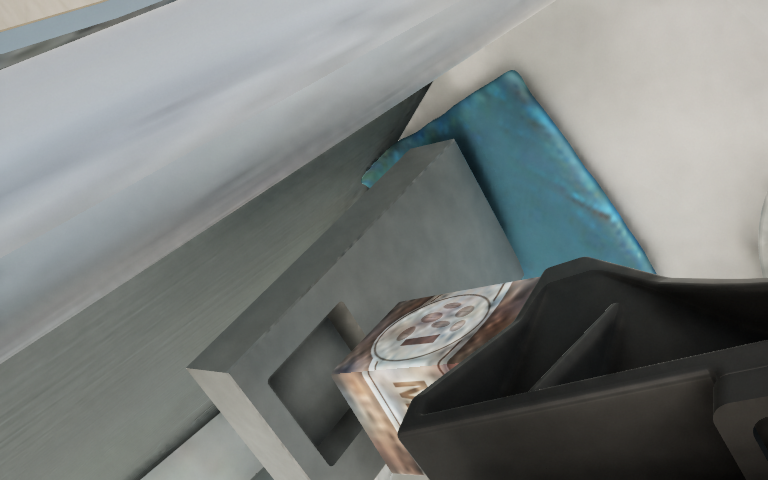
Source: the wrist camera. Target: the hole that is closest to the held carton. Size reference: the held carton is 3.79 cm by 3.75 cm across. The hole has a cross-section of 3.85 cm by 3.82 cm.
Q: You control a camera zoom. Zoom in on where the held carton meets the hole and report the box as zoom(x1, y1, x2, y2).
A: zoom(230, 180, 530, 480)
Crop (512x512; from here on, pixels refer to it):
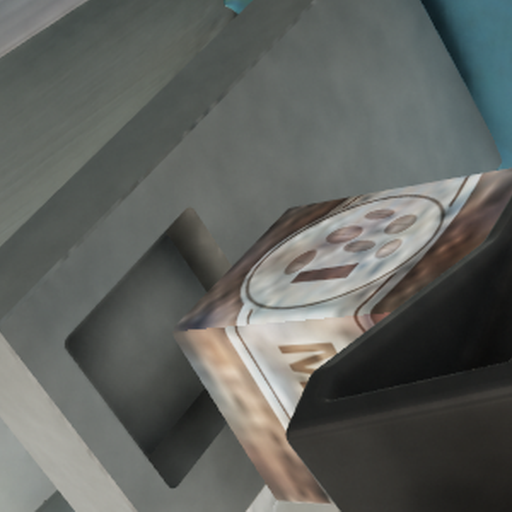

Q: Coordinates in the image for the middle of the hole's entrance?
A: (181, 345)

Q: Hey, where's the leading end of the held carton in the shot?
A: (286, 349)

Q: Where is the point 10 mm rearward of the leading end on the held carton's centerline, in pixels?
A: (325, 347)

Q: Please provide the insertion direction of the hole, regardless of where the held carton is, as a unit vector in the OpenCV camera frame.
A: [-0.67, 0.07, 0.74]

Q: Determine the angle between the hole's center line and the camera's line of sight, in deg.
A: 38°

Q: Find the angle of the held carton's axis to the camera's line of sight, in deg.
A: 44°

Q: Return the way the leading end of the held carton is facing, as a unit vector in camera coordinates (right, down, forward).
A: [-0.67, 0.18, 0.71]

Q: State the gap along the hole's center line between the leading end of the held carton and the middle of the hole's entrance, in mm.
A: 24.2 mm

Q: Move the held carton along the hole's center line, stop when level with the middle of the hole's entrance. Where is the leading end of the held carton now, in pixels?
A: (201, 340)

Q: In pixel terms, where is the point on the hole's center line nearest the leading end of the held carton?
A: (266, 355)

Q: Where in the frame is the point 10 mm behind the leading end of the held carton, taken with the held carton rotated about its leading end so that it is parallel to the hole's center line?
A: (325, 354)

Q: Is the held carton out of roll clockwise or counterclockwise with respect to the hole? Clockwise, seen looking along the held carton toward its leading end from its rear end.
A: Clockwise

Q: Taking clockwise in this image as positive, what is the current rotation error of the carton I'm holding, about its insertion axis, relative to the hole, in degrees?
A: +6°

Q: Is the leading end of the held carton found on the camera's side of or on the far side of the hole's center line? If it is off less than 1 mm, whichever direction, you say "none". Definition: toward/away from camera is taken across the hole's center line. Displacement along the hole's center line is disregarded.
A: Far side

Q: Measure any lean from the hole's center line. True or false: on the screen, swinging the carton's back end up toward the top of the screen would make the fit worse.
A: True

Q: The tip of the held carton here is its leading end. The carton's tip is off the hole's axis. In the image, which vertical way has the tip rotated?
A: Down

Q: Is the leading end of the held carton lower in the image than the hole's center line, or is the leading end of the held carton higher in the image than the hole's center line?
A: Higher
